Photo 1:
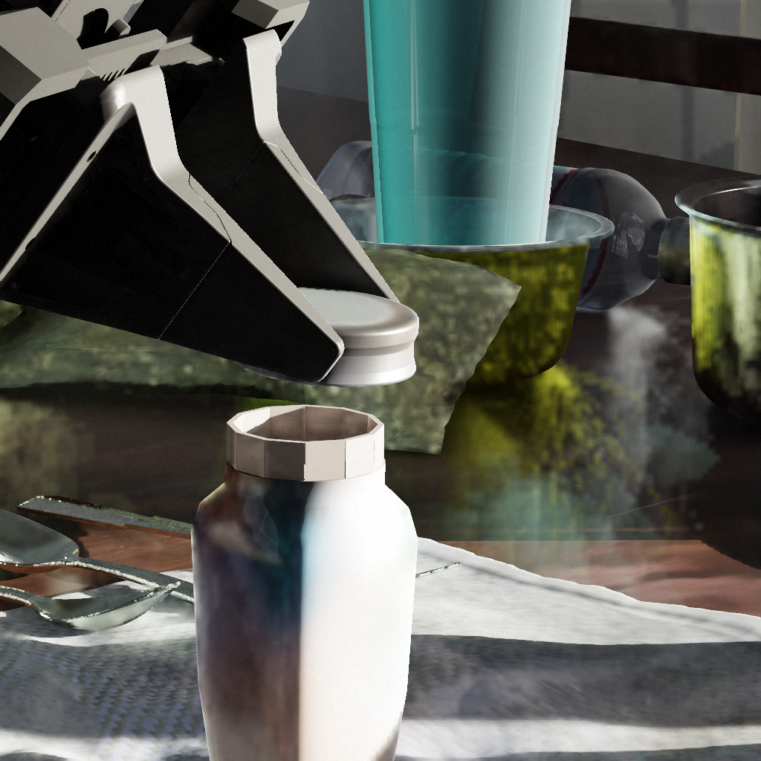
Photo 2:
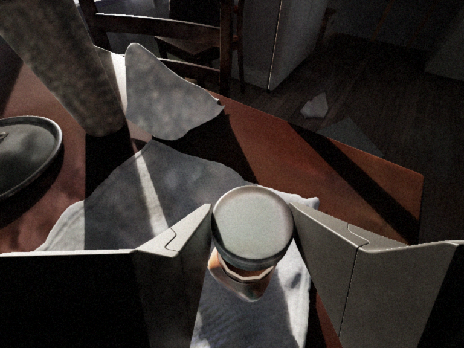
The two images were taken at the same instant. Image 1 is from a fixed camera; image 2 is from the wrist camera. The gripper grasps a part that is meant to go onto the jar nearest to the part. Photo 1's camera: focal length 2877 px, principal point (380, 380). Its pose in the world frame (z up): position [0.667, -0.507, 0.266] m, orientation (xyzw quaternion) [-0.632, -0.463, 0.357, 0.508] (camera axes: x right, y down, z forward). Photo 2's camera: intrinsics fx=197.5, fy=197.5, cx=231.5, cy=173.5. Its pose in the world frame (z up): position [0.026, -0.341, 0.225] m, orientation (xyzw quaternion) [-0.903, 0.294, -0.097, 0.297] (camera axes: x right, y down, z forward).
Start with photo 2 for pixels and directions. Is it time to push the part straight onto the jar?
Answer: No. Tilt the part's upper end 4° towards the camera, pivoting on its bottom. Move the part 5 mm towards the camera. Then guide it straight on.
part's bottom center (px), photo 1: (323, 363)
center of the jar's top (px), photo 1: (305, 423)
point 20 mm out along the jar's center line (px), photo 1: (306, 338)
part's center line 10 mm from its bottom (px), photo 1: (327, 320)
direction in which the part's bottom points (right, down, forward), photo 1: [-0.09, 0.96, 0.25]
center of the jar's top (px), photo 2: (247, 246)
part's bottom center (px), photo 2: (250, 229)
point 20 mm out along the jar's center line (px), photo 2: (249, 234)
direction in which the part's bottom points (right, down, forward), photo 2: [-0.01, 0.65, 0.76]
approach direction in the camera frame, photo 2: [0.00, 0.59, 0.80]
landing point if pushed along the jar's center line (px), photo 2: (248, 238)
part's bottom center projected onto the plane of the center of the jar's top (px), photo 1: (322, 426)
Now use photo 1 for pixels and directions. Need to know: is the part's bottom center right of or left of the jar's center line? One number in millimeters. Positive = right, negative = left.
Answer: 4
